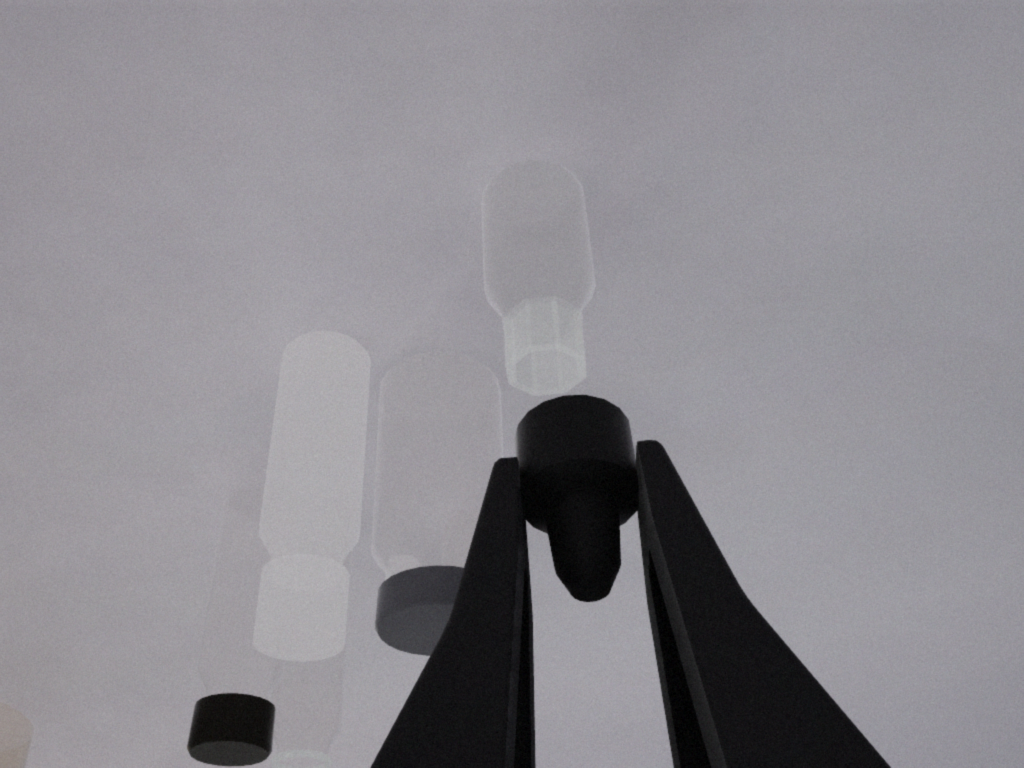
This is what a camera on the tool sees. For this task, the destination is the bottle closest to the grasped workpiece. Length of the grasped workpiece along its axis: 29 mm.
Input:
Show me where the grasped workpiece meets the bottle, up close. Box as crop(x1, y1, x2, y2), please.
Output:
crop(380, 240, 800, 660)
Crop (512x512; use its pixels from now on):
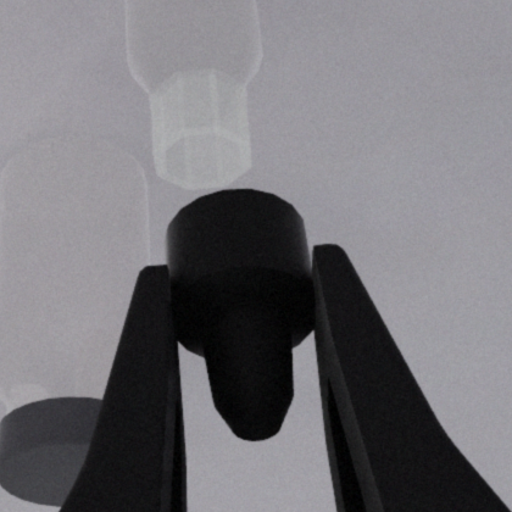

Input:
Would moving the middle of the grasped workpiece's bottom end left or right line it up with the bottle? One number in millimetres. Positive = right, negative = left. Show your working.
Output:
Leading end at (235, 238), bottle at (202, 159)
Gap along the axis ≈ 13.2 mm
Pushed straight on, it lands at (227, 159)
Its miss has a component of 25.4 px right
Scale that way ≈ 7.34 px/mm
Offset = 25.4 / 7.34 = 3.5 mm
So: -3.5

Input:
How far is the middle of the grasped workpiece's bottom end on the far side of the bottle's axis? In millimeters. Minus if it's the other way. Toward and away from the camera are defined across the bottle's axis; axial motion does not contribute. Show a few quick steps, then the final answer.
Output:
Leading end at (235, 238), bottle at (202, 159)
Gap along the axis ≈ 13.2 mm
Pushed straight on, it lands at (227, 159)
Its miss has a component of 1.8 px away from the camera
Scale that way ≈ 4.6 px/mm
Offset = 1.8 / 4.6 = 0.4 mm
So: +0.4

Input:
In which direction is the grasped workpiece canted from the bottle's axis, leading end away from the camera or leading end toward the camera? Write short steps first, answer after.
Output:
Leading end at (235, 238)
20 mm back along its center line: (247, 362)
If it were straight, that would be at (248, 375)
The difference has a component of 11.9 px toward the camera
At about 4.14 px/mm, that's 11.9 / 4.14 = 2.9 mm
Its back end leans asin(2.9 / 20) = 8° that way, so its leading end points away from the camera
So: away
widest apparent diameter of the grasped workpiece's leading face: 142 px
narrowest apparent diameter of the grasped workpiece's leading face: 96 px
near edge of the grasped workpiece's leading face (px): (231, 187)
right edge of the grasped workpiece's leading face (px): (306, 232)
